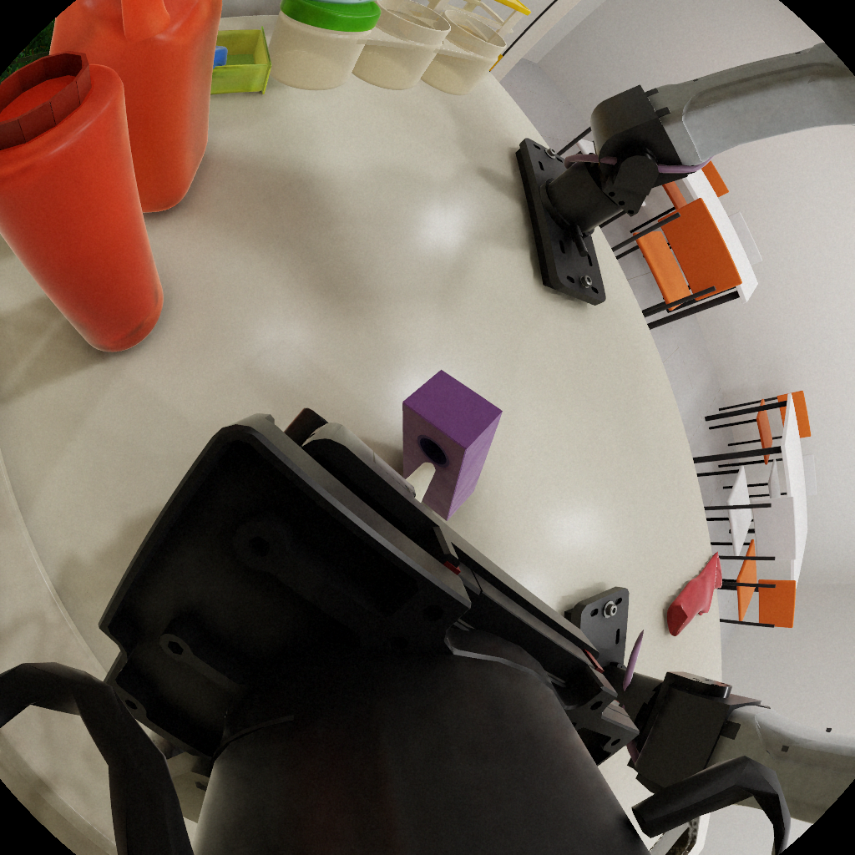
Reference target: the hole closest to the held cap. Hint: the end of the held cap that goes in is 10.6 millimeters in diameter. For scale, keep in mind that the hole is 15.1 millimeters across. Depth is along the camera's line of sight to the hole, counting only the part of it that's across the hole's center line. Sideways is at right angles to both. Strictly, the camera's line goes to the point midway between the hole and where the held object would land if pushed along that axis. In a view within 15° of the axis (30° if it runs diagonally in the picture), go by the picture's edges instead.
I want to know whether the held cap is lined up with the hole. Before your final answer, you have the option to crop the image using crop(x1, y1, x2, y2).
crop(380, 420, 480, 520)
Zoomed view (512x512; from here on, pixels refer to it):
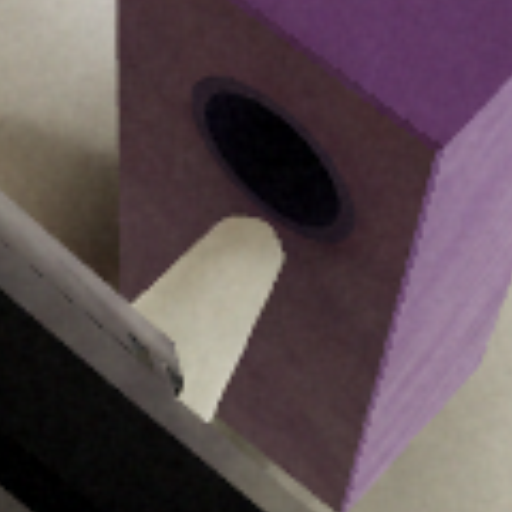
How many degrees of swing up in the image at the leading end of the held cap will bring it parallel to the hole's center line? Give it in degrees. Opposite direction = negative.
-7
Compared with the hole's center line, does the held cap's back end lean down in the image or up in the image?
down
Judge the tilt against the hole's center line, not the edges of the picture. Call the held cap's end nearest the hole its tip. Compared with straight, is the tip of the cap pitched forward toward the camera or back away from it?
The tip is pitched back away from the camera.
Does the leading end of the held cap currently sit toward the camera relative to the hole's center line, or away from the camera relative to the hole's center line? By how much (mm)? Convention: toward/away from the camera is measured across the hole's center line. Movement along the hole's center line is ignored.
away, 2.4 mm
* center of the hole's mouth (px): [271, 160]
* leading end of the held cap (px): [259, 231]
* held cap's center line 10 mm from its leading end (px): [205, 306]
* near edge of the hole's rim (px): [298, 133]
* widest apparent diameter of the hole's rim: 176 px
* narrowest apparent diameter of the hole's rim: 74 px
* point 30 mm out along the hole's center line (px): [27, 397]
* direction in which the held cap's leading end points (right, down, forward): [0.45, -0.56, 0.69]
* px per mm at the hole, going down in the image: 11.7
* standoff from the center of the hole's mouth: 4.3 mm
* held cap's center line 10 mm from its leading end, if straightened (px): [181, 308]
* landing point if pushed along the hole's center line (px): [292, 198]
